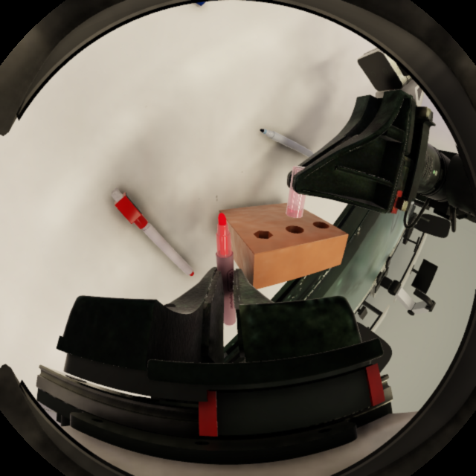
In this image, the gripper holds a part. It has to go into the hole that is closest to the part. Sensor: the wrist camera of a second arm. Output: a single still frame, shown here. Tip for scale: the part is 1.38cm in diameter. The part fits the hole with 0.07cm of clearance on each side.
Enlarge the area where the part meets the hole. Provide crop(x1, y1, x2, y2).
crop(240, 130, 350, 240)
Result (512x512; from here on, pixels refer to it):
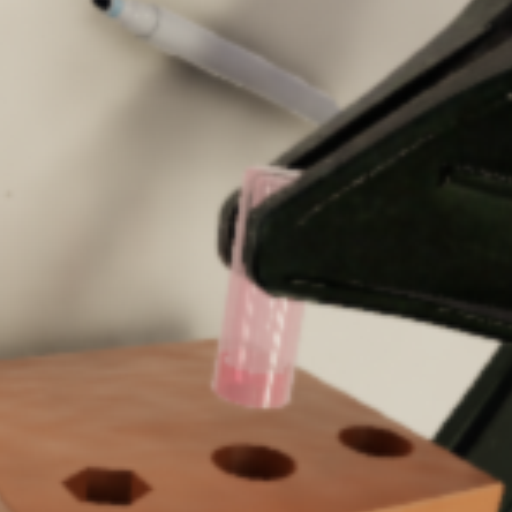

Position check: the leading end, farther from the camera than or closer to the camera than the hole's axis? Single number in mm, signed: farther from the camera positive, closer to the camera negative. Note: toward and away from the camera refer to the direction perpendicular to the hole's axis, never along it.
3.3

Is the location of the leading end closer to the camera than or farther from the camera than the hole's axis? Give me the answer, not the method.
farther

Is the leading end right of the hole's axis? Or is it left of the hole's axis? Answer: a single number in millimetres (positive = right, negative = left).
-1.9

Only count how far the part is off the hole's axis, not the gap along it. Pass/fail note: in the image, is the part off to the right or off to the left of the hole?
Off to the left

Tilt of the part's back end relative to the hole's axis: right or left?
right
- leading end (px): [250, 394]
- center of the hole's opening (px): [253, 461]
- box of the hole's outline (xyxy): [211, 444, 296, 480]
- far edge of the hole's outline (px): [255, 445]
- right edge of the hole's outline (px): [296, 467]
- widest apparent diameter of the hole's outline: 86 px
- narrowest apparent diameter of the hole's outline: 35 px
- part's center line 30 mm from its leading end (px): [276, 224]
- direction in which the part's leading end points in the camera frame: [-0.06, 0.89, 0.45]
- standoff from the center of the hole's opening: 11.1 mm
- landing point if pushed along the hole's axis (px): [244, 452]
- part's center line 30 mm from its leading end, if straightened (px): [265, 223]
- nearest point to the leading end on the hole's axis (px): [260, 402]
